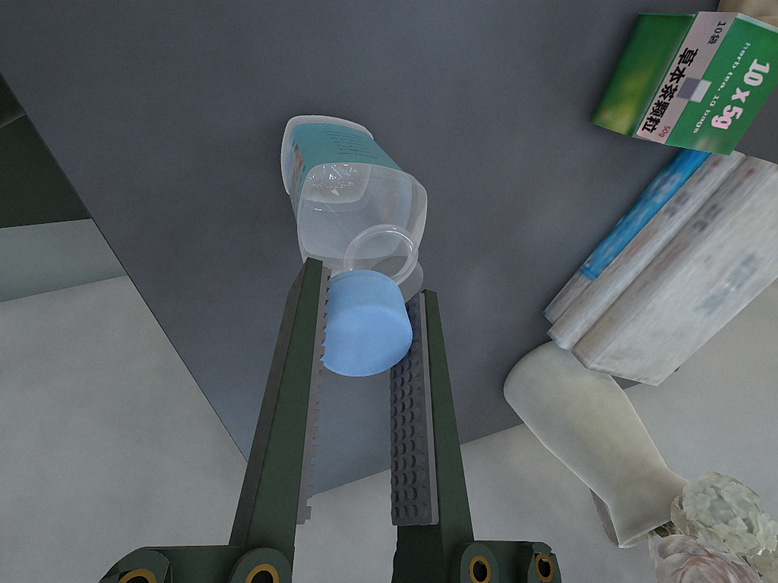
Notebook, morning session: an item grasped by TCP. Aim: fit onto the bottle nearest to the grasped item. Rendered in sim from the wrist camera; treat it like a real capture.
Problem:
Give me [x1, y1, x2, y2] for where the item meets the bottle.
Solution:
[190, 170, 500, 480]
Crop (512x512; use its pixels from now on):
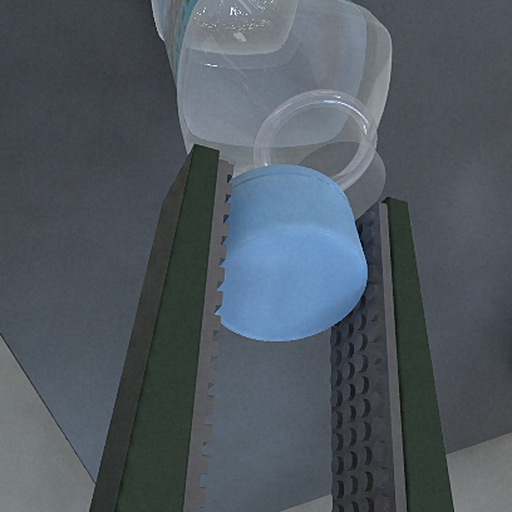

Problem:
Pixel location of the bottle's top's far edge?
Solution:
[336, 195]

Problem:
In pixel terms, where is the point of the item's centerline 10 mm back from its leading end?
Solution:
[282, 257]

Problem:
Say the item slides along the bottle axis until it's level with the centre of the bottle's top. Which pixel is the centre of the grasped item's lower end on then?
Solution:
[245, 143]

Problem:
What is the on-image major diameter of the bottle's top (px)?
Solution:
129

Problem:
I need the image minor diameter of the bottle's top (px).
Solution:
104

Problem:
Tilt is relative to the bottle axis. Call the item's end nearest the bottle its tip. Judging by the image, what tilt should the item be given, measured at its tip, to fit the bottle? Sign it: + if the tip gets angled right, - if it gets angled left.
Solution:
-7°

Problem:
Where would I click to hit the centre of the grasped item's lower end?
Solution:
[277, 225]

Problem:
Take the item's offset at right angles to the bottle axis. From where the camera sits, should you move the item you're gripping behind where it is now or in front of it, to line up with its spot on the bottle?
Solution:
Behind

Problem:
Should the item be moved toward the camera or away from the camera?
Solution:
away from the camera

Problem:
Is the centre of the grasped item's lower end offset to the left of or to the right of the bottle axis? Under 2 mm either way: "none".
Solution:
Left

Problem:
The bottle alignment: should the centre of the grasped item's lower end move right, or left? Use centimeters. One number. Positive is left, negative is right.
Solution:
-1.6

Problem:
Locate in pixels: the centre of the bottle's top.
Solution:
[317, 149]

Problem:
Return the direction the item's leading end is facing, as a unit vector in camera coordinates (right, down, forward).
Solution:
[-0.17, -0.61, 0.77]
